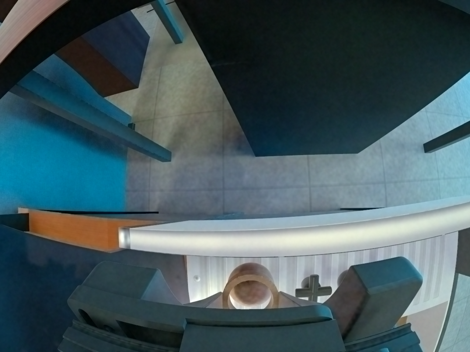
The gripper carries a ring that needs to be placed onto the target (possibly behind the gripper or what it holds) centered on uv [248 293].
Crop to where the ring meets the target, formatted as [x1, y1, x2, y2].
[200, 250, 300, 350]
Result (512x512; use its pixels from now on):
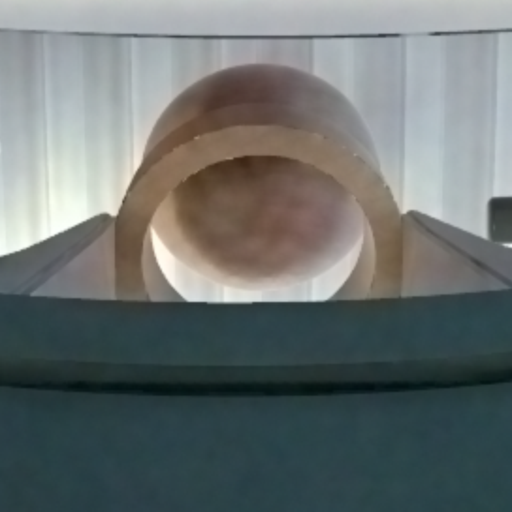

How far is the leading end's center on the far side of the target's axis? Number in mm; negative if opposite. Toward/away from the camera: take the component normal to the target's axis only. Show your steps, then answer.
Leading end at (257, 230), target at (248, 220)
Gap along the axis ≈ 4.4 mm
Pushed straight on, it lands at (260, 219)
Its miss has a component of 3.6 px towards the camera
Scale that way ≈ 5.71 px/mm
Offset = 3.6 / 5.71 = 0.6 mm
Answer: -0.6

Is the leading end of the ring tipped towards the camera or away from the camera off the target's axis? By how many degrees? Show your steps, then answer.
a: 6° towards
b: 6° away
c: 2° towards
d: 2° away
If it were straight, the ring would be seen about 24° from end-on
It's seen about 18° from end-on
Its tail end leans 24 - 18 = 6° towards the camera, so its leading end points away from the camera
Answer: b

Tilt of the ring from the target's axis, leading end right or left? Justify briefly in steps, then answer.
Leading end at (257, 230)
10 mm back along its center line: (258, 250)
If it were straight, that would be at (251, 256)
The difference has a component of 5.3 px right
At about 7.04 px/mm, that's 5.3 / 7.04 = 0.8 mm
Its tail end leans asin(0.8 / 10) = 5° that way, so its leading end points left
Answer: left

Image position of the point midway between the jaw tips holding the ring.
(251, 237)

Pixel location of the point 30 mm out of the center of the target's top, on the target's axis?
(225, 304)

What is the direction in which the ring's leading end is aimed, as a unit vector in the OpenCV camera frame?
[0.06, 0.24, 0.97]

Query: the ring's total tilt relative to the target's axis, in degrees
8°
